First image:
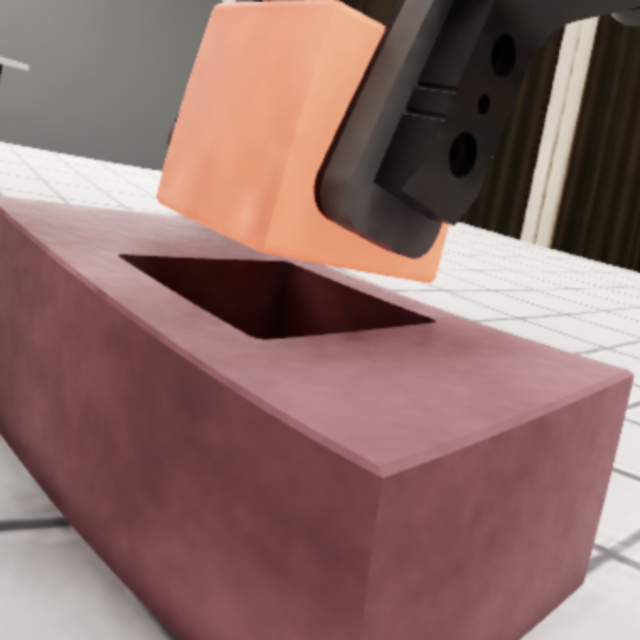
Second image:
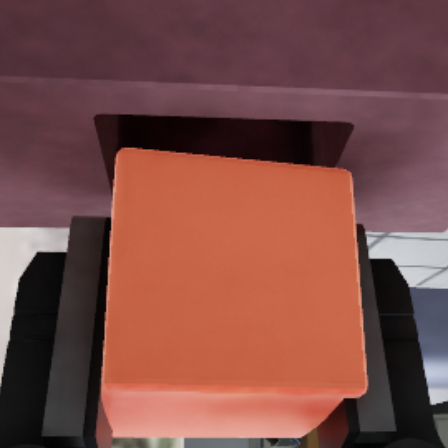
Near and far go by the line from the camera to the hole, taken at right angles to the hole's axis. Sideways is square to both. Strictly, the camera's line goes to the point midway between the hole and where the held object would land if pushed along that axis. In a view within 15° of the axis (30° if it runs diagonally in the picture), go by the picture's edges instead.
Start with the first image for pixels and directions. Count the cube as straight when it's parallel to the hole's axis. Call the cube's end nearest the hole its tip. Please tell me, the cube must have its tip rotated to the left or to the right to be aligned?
To the right.

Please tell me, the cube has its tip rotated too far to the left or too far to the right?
Too far to the left.

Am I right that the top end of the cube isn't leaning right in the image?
No

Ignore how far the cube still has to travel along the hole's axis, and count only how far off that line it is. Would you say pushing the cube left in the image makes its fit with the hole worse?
No

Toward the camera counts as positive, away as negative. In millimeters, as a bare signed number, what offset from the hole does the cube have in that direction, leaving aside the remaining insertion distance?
-1.5

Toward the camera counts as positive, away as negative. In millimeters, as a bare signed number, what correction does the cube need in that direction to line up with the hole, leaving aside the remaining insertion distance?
1.5

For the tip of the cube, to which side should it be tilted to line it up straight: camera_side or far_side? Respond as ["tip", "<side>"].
["tip", "far_side"]

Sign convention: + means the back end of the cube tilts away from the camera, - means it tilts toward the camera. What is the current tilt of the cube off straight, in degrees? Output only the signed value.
+5

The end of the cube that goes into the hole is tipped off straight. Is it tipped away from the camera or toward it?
toward
